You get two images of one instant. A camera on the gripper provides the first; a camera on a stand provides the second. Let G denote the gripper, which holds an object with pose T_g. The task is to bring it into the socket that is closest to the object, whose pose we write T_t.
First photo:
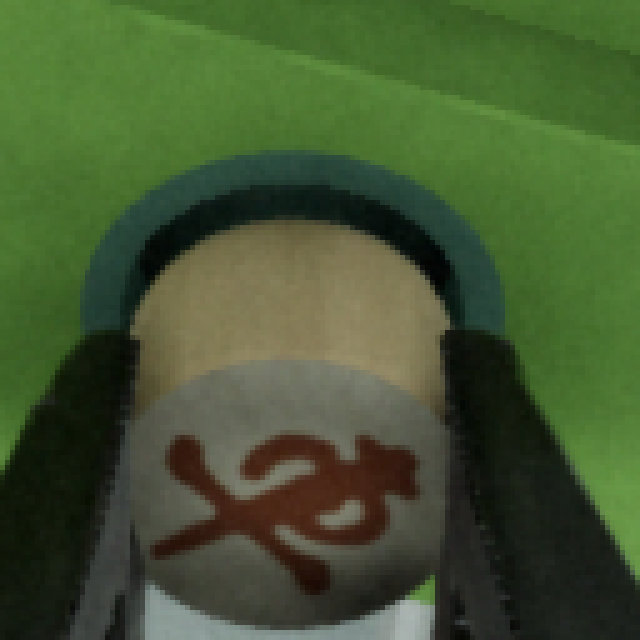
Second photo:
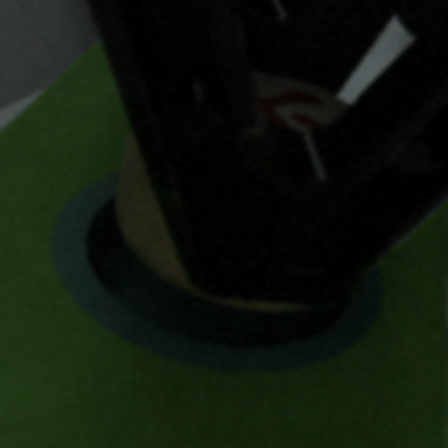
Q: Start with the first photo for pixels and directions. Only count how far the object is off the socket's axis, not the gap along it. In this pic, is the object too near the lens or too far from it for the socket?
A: Too near
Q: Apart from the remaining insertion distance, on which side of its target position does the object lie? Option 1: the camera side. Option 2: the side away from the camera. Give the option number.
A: 1
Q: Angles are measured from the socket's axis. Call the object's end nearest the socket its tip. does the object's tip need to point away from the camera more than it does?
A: no
